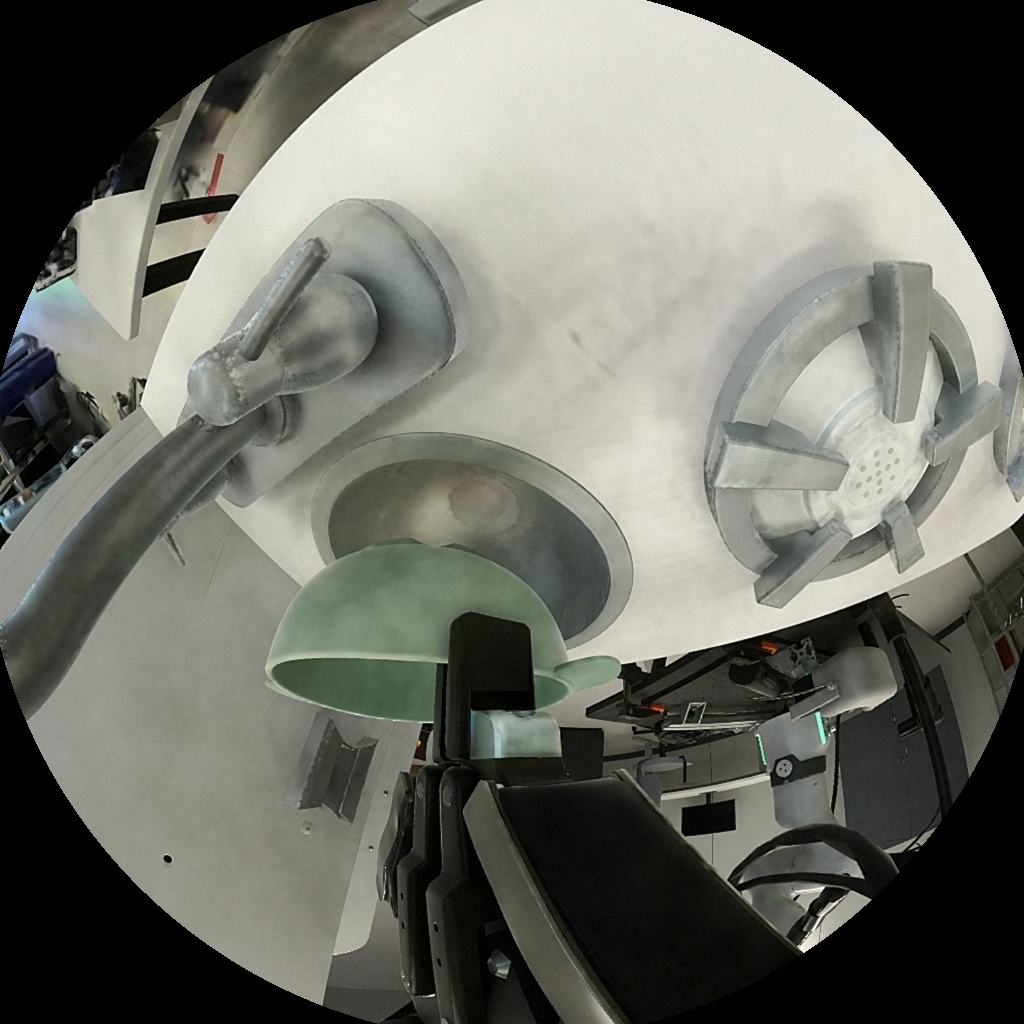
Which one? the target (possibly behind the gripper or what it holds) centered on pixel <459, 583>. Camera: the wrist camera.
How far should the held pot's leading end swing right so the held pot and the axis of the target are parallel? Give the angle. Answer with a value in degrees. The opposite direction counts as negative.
14
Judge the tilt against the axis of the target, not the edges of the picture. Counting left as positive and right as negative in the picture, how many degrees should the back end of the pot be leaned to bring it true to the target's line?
14°
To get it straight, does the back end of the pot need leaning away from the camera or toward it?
Toward the camera
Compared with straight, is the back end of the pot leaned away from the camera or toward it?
Away from the camera
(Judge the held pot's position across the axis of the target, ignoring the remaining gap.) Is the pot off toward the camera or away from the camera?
toward the camera
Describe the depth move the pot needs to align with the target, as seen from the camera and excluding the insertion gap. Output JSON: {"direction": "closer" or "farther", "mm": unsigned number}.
{"direction": "farther", "mm": 6}
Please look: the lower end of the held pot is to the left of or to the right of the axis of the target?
Left
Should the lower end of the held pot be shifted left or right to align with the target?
Right
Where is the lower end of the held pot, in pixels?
(424, 584)
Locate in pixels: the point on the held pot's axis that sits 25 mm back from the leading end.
(421, 634)
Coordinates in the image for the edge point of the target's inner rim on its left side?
(326, 532)
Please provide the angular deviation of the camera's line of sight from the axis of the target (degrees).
56°
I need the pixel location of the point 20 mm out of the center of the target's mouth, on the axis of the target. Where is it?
(449, 617)
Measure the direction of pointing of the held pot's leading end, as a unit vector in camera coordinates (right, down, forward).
[-0.07, -0.75, 0.65]
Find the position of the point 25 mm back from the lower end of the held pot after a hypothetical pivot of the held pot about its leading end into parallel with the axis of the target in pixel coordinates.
(407, 629)
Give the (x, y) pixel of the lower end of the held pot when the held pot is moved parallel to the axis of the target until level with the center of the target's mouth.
(431, 566)
